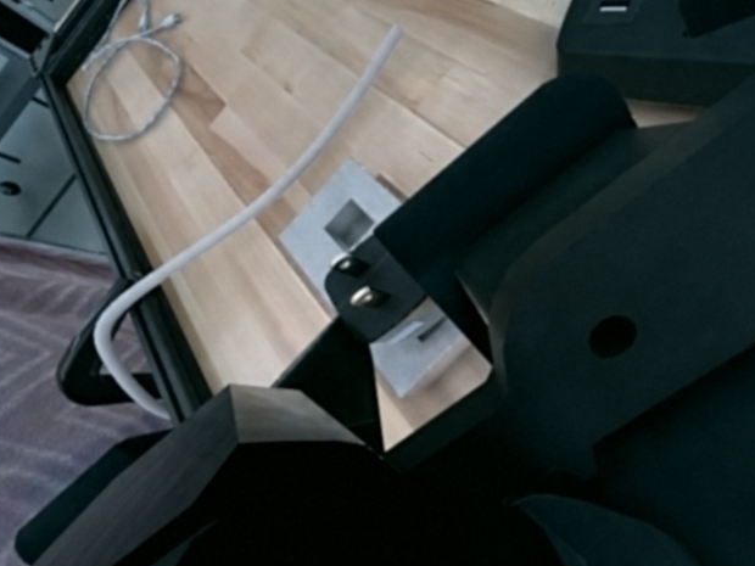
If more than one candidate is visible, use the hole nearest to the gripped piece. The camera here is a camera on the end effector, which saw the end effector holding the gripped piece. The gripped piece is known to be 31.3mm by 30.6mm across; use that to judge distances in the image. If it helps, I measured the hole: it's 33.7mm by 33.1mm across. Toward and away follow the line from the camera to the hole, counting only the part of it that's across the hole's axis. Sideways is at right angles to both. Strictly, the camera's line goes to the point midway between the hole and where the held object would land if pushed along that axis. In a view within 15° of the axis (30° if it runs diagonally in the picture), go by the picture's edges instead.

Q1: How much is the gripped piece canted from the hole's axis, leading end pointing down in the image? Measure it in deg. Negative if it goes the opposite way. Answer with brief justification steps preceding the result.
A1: Leading end at [411, 297]
50 mm back along its center line: [354, 279]
If it were straight, that would be at [350, 271]
The difference has a component of 6.2 px down in the image
At about 3.45 px/mm, that's 6.2 / 3.45 = 1.8 mm
Its tail end leans asin(1.8 / 50) = 2° that way, so its leading end points up in the image
=> -2

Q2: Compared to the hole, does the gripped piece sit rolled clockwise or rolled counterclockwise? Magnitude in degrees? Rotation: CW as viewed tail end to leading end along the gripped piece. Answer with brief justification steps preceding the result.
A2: Across its leading end, its midline runs from [384, 319] to [439, 275]
Matched to the hole, that would run from [387, 323] to [436, 271]
So it's rolled about 8° clockwise
=> clockwise, 8°

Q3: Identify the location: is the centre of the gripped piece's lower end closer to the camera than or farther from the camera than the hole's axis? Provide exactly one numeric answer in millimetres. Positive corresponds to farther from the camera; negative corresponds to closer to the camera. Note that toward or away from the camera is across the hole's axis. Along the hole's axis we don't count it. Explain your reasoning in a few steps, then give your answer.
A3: Leading end at [411, 297], hole at [417, 299]
Gap along the axis ≈ 13.0 mm
Pushed straight in, it lands at [421, 302]
Its miss has a component of 4.4 px closer to the camera
Scale that way ≈ 1.98 px/mm
Offset = 4.4 / 1.98 = 2.2 mm
=> -2.2

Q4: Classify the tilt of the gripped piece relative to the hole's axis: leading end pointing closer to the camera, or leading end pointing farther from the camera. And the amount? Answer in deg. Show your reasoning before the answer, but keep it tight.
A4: If it were straight, the gripped piece would be seen about 23° from end-on
It's seen about 20° from end-on
Its tail end leans 23 - 20 = 3° closer to the camera, so its leading end points farther from the camera
=> farther, 3°
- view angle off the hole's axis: 22°
